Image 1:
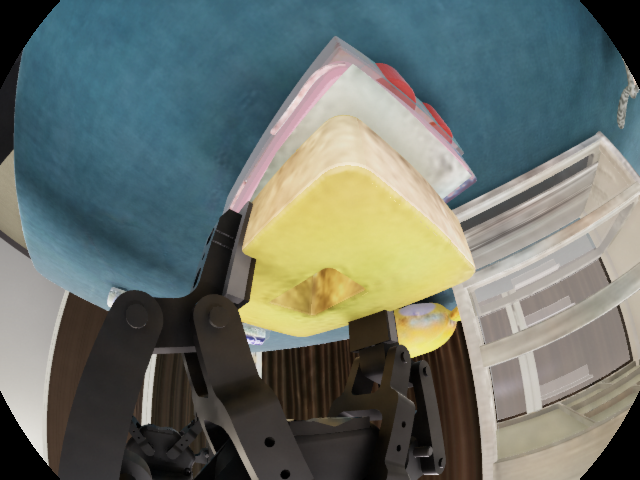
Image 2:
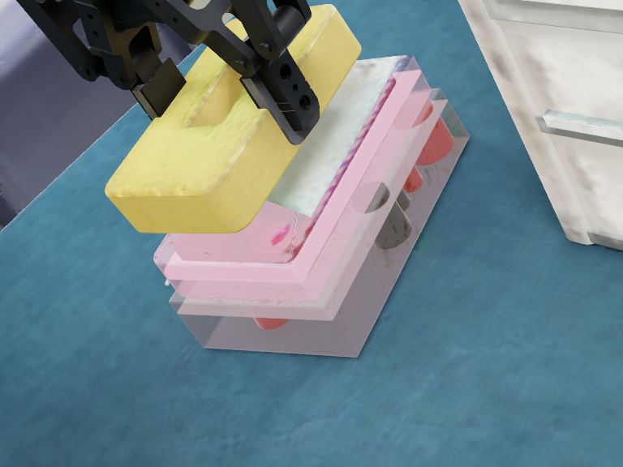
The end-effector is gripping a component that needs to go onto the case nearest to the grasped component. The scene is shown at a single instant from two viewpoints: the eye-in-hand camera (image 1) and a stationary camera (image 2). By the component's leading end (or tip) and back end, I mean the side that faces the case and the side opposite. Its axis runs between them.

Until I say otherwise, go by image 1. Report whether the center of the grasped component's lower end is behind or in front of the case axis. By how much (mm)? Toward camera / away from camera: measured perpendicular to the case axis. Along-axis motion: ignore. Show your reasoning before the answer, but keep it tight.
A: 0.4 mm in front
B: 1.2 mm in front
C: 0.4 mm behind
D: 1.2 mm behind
Image 1: leading end at [314, 247], case at [328, 223]
Image 2: leading end at [250, 138], case at [281, 156]
Let g be the gap along the axis, d the offset away from image 1's camera, and s the offset to the right in image 1
s ≈ -7.2 mm
In image 1 it looks 9.9 mm out along the axis: 0.77 g + 0.63 d + 0.03 s = 9.9
In image 2 it looks 13.3 mm out along the axis: 0.85 g - 0.52 d - 0.09 s = 13.3
Solving: g = 14.1 mm, d = -1.2 mm
Answer: B
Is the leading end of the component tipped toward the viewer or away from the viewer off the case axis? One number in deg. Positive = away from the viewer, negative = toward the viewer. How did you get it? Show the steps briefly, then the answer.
If it were straight, the component would be seen about 56° from end-on
It's seen about 55° from end-on
Its back end leans 56 - 55 = 1° toward the viewer, so its leading end points away from the viewer
Answer: 1
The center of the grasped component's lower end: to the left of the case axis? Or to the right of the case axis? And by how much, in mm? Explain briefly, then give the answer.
Leading end at [314, 247], case at [328, 223]
Gap along the axis ≈ 14.1 mm
Pushed straight on, it lands at [313, 222]
Its miss has a component of 15.2 px to the left
Scale that way ≈ 2.11 px/mm
Offset = 15.2 / 2.11 = 7.2 mm
Answer: 7.2 mm left
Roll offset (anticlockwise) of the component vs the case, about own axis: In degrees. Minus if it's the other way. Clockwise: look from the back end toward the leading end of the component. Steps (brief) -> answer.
Across its leading end, its midline runs from [242, 211] to [367, 273]
Matched to the case, that would run from [239, 215] to [371, 271]
So it's rolled about 4° clockwise
Answer: -4
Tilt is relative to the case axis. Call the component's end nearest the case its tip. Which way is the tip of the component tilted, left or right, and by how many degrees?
Right, 4 degrees
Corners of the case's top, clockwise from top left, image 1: [348, 56], [479, 182], [320, 288], [212, 258]
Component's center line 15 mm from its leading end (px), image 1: [312, 277]
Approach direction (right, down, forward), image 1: [-0.04, -0.81, 0.58]
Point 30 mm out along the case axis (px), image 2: [248, 105]
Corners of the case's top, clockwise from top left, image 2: [272, 66], [414, 52], [291, 266], [143, 264]
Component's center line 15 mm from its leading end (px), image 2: [231, 113]
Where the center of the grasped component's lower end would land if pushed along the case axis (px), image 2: [266, 162]
